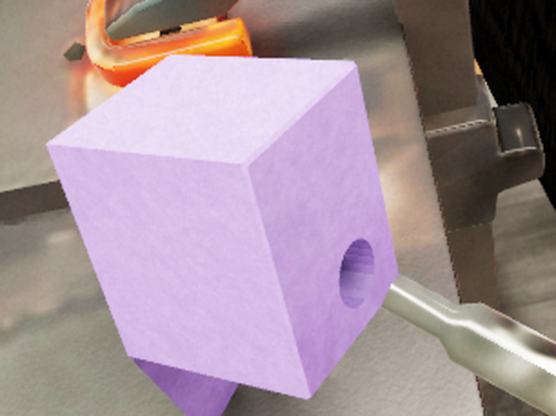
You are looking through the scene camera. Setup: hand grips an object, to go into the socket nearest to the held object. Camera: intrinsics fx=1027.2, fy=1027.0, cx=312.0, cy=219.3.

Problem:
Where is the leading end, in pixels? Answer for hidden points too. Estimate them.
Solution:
[390, 291]
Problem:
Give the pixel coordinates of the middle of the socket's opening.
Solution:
[357, 273]
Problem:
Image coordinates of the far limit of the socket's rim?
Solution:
[373, 276]
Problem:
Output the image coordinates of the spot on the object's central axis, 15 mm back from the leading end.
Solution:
[477, 338]
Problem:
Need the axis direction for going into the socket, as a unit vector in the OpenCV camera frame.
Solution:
[-0.84, -0.11, 0.53]
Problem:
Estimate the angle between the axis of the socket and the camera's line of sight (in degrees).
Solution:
61
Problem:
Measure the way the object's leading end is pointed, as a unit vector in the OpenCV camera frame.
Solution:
[-0.86, -0.46, 0.22]
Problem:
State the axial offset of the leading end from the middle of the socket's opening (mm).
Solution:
9.1
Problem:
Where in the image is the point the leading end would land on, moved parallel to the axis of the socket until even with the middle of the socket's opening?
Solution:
[340, 282]
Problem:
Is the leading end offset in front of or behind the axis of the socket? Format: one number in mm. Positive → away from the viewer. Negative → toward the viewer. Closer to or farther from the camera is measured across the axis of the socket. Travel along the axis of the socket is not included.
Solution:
-5.0
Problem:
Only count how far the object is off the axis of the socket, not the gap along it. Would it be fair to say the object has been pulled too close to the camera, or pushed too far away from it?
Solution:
pulled
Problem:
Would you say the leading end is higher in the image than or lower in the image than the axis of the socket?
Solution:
lower
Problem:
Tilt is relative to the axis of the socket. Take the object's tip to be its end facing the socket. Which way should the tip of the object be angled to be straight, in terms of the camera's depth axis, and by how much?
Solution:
Away from the camera, 19°
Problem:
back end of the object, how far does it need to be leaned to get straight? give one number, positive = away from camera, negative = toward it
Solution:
-19°
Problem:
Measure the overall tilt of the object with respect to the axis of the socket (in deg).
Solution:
27
